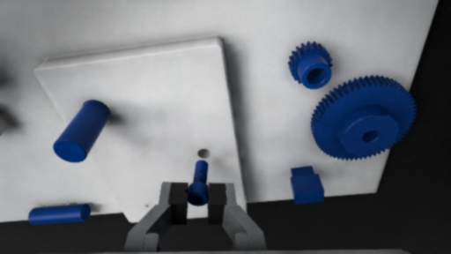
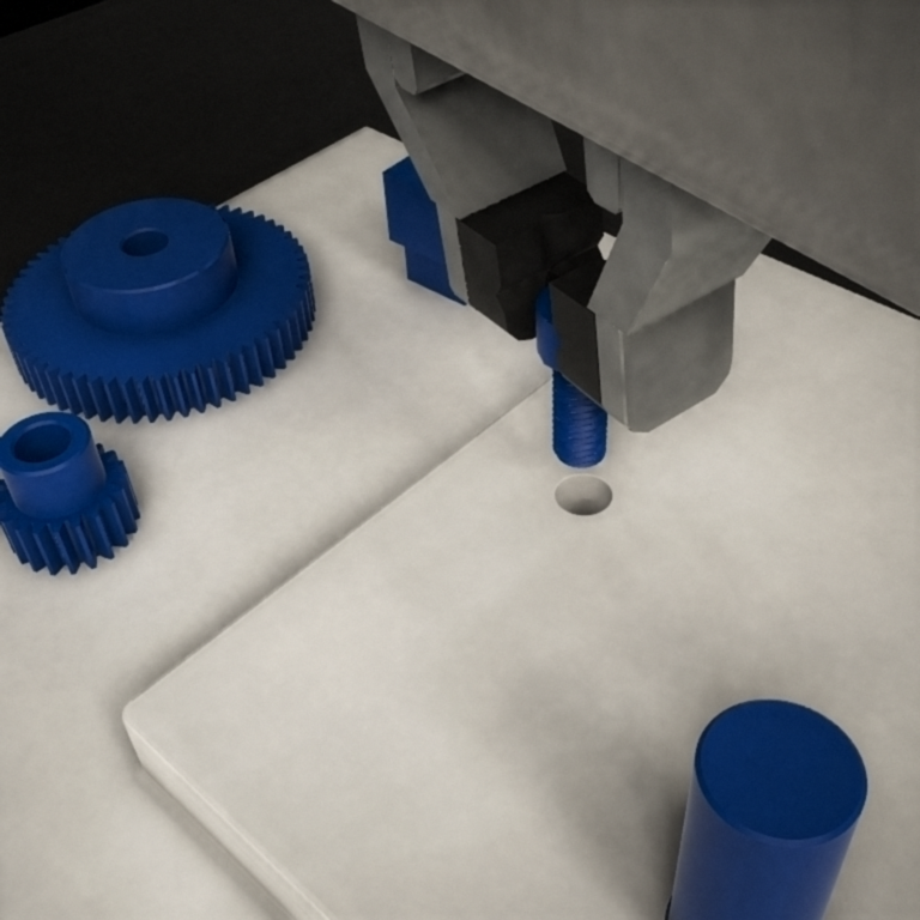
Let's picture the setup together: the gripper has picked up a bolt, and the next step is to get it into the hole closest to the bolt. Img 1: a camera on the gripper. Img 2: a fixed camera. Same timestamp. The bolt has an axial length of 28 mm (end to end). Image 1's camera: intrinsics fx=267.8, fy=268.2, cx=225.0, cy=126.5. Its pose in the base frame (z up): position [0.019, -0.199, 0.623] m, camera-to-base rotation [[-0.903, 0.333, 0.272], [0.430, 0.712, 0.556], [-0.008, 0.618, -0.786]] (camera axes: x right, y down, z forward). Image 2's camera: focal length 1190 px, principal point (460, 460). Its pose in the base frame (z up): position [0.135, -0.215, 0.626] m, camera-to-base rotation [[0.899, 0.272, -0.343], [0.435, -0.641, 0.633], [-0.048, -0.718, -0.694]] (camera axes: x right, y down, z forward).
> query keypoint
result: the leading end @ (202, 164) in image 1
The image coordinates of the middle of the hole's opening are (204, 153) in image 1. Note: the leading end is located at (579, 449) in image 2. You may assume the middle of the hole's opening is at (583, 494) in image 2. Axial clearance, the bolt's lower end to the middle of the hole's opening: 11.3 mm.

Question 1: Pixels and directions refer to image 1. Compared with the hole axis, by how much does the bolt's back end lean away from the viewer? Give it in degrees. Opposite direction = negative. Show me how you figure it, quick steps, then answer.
Leading end at (202, 164)
20 mm back along its center line: (199, 188)
If it were straight, that would be at (199, 188)
The difference has a component of 0.4 px toward the viewer
At about 1.08 px/mm, that's 0.4 / 1.08 = 0.4 mm
Its back end leans asin(0.4 / 20) = 1° that way, so its leading end points away from the viewer
Answer: -1
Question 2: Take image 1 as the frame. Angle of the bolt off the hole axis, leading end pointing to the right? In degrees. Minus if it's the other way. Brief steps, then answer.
Leading end at (202, 164)
20 mm back along its center line: (199, 188)
If it were straight, that would be at (199, 188)
The difference has a component of 0.5 px to the left
At about 1.69 px/mm, that's 0.5 / 1.69 = 0.3 mm
Its back end leans asin(0.3 / 20) = 1° that way, so its leading end points to the right
Answer: 1
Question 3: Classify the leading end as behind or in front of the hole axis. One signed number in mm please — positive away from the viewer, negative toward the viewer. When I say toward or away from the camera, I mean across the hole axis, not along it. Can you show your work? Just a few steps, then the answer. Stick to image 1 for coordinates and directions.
Image 1: leading end at (202, 164), hole at (204, 153)
Image 2: leading end at (579, 449), hole at (583, 494)
Let g be the gap along the axis, d the offset away from image 1's camera, and s the offset to the right in image 1
s ≈ -0.8 mm
In image 1 it looks 6.7 mm out along the axis: 0.7 g + 0.72 d = 6.7
In image 2 it looks -0.9 mm across the axis (right is positive): 0.8 d - 0.61 s = -0.9
Solving: g = 11.4 mm, d = -1.7 mm
Answer: -1.7
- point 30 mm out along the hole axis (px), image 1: (200, 188)
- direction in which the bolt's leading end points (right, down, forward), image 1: [0.02, -0.60, 0.80]
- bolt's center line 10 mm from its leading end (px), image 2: (580, 401)
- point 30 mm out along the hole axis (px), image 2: (588, 347)
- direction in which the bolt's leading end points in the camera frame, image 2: [0.06, 0.70, 0.71]
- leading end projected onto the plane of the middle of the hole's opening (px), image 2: (577, 501)
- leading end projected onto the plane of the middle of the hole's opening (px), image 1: (203, 152)
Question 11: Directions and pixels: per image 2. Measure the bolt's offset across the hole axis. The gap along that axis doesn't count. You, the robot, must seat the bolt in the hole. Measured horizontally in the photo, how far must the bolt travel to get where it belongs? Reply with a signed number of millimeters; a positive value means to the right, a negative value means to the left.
+0.9 mm
